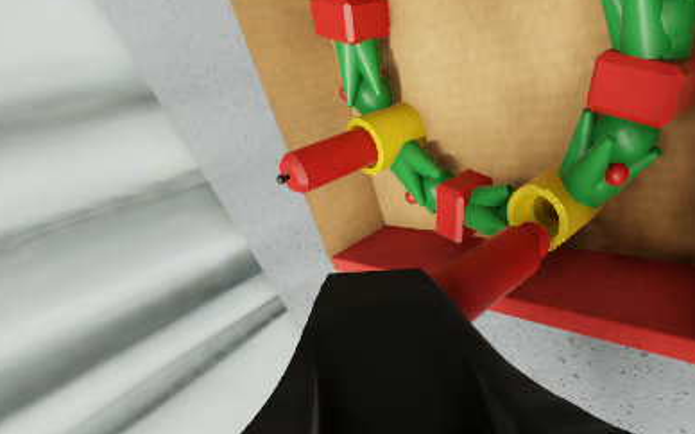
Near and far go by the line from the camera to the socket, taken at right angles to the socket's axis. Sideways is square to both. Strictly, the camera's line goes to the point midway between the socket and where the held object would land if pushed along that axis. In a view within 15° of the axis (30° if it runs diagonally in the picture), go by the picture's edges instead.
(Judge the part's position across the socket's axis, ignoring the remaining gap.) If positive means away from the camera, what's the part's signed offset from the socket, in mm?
-8 mm
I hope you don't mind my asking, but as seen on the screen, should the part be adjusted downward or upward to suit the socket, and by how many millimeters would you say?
Upward, 5 mm
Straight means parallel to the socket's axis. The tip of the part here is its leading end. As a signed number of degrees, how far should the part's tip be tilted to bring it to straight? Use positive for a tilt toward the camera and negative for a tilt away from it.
+4°
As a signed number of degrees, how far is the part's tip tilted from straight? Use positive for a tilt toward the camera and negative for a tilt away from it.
-4°
